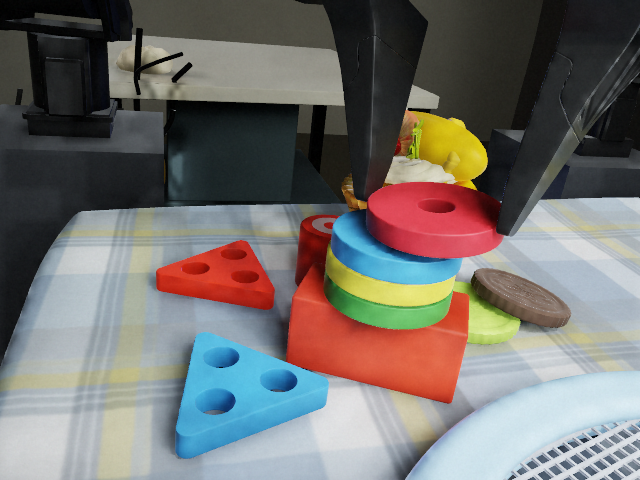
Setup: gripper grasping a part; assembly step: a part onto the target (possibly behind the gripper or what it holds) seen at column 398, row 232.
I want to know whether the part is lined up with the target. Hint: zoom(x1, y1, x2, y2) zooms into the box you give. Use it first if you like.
zoom(270, 90, 630, 450)
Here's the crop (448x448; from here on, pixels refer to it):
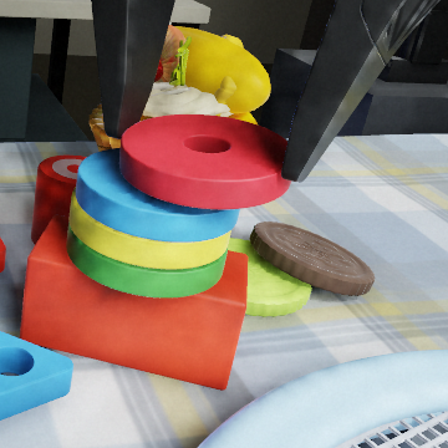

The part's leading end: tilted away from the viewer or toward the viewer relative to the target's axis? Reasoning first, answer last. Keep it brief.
Leading end at [203, 171]
10 mm back along its center line: [207, 135]
If it were straight, that would be at [210, 135]
The difference has a component of 0.7 px toward the viewer
At about 1.23 px/mm, that's 0.7 / 1.23 = 0.6 mm
Its top leans asin(0.6 / 10) = 3° that way, so its leading end points away from the viewer
Answer: away

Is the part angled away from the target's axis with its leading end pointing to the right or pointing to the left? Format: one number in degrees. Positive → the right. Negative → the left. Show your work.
Leading end at [203, 171]
10 mm back along its center line: [207, 135]
If it were straight, that would be at [210, 135]
The difference has a component of 3.1 px to the left
At about 3.99 px/mm, that's 3.1 / 3.99 = 0.8 mm
Its top leans asin(0.8 / 10) = 5° that way, so its leading end points to the right
Answer: +5
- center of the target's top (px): [160, 176]
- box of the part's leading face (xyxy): [119, 139, 290, 210]
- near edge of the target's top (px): [151, 210]
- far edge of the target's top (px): [167, 149]
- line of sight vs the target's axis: 68°
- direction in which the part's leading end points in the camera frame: [-0.02, 0.90, 0.44]
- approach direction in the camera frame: [-0.11, 0.91, 0.41]
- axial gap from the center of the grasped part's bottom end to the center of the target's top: 4.0 mm
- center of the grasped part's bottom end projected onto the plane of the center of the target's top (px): [200, 185]
